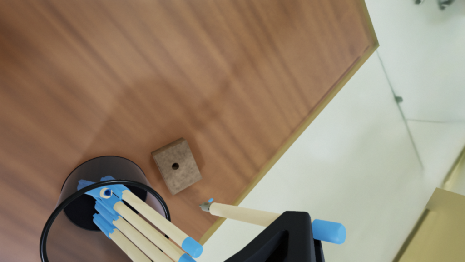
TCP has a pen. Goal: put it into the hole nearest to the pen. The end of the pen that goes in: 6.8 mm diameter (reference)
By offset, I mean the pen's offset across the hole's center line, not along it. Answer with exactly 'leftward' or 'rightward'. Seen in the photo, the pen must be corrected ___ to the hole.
rightward
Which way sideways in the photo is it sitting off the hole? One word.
left
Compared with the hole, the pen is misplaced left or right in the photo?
Left
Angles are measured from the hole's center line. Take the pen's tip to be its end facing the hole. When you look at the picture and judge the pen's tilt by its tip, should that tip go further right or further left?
The tip should go further right.
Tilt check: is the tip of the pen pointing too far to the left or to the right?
left
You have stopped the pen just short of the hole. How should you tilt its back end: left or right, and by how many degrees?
Left, 15°
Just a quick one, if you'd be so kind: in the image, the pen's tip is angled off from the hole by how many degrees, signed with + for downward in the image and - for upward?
+13°
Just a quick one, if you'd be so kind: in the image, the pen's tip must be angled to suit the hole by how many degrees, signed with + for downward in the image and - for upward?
-13°
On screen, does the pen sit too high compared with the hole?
No
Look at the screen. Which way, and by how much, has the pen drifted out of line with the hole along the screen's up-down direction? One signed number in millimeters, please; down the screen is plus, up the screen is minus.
+5.4 mm
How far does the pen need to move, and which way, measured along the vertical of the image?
5.4 mm toward the top
